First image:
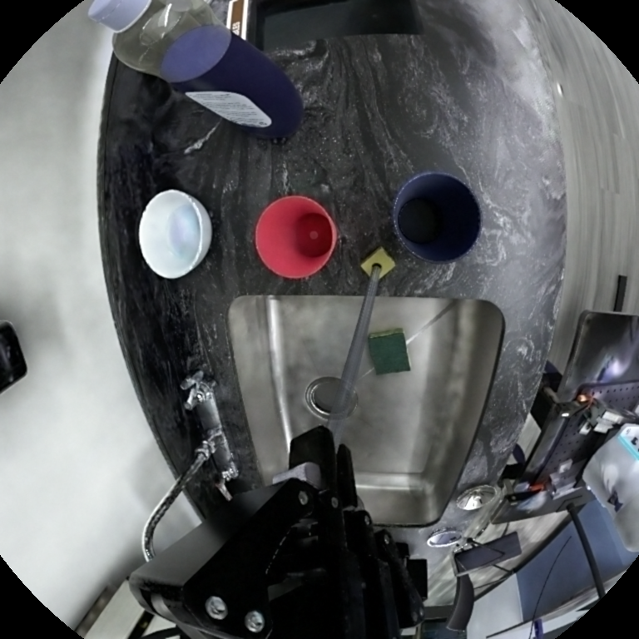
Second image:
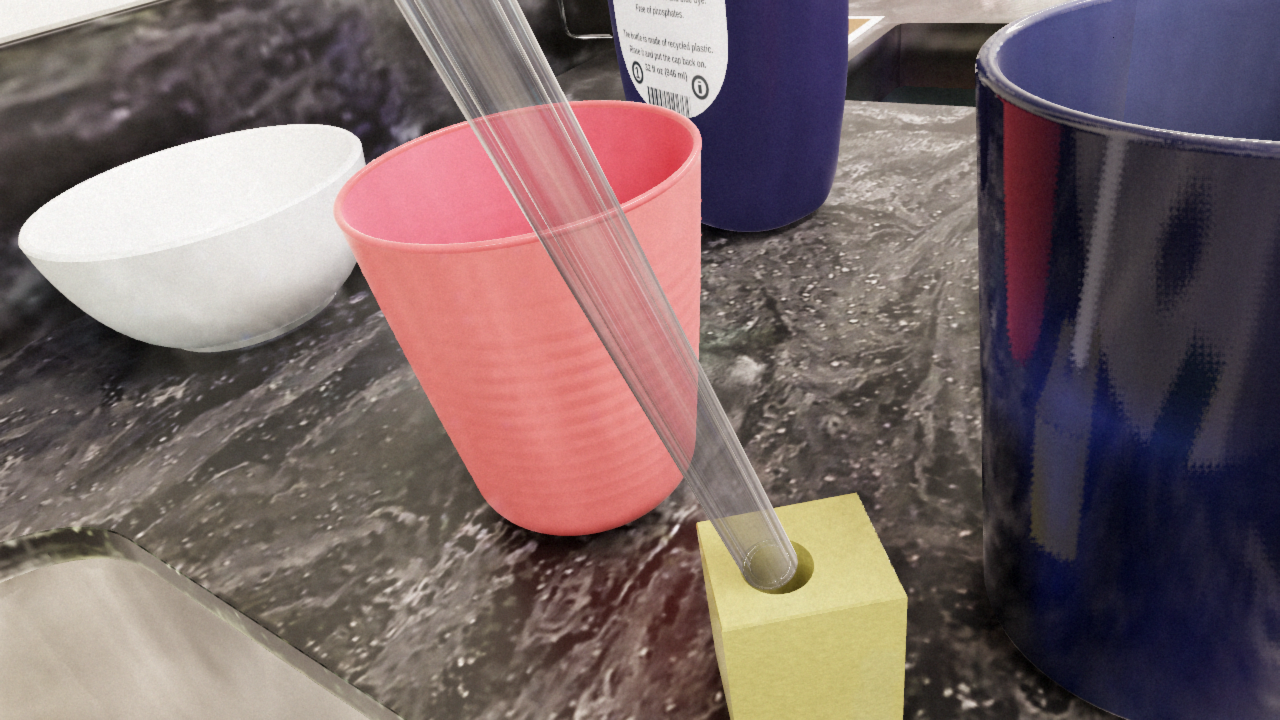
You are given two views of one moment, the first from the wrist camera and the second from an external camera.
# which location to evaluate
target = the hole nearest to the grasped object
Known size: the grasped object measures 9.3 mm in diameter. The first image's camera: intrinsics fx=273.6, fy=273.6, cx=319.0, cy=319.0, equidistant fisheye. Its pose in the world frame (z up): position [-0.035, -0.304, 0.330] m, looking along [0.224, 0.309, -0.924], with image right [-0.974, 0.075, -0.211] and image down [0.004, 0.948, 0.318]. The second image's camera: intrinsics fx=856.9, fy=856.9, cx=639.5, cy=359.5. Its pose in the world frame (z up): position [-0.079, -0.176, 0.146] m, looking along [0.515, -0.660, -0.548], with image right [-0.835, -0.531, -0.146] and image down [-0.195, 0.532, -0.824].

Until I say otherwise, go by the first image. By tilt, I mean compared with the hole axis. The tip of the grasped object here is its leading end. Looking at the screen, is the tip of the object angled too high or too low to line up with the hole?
Too high

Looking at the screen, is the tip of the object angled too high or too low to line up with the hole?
Too high

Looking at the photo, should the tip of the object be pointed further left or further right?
It should be pointed further left.

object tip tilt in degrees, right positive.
4

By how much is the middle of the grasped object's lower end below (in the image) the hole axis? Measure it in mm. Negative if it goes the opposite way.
+1

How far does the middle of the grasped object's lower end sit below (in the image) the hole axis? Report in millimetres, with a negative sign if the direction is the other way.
+1
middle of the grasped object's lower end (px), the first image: (376, 270)
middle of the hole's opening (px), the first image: (376, 268)
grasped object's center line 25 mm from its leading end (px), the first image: (373, 280)
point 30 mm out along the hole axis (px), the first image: (376, 272)
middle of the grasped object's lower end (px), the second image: (769, 564)
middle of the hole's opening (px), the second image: (776, 565)
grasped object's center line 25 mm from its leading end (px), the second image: (722, 479)
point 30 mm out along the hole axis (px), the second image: (764, 423)
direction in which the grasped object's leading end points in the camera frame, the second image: [0.37, 0.65, 0.66]
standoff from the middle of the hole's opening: 1 mm
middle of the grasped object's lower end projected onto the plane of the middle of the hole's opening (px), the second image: (770, 570)
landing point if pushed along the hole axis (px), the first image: (376, 269)
